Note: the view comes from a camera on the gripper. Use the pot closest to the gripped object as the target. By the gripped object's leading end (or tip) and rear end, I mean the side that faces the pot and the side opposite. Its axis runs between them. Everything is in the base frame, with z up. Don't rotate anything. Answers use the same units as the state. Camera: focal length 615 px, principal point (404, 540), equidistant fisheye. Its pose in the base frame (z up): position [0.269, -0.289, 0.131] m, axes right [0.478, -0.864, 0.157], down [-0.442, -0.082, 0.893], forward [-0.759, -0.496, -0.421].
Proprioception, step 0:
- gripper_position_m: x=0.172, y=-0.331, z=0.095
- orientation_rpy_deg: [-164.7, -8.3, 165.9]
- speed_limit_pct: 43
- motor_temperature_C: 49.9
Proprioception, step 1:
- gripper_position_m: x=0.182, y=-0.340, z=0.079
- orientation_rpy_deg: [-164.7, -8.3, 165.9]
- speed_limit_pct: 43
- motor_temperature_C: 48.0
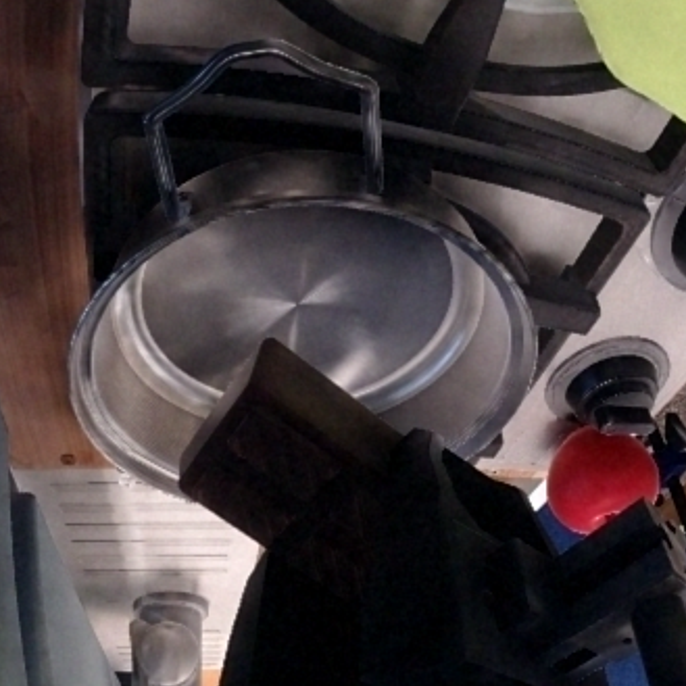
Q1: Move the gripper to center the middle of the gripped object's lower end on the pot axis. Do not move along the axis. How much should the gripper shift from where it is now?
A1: x=-0.004, y=0.009, z=0.000
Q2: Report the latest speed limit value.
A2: 43%
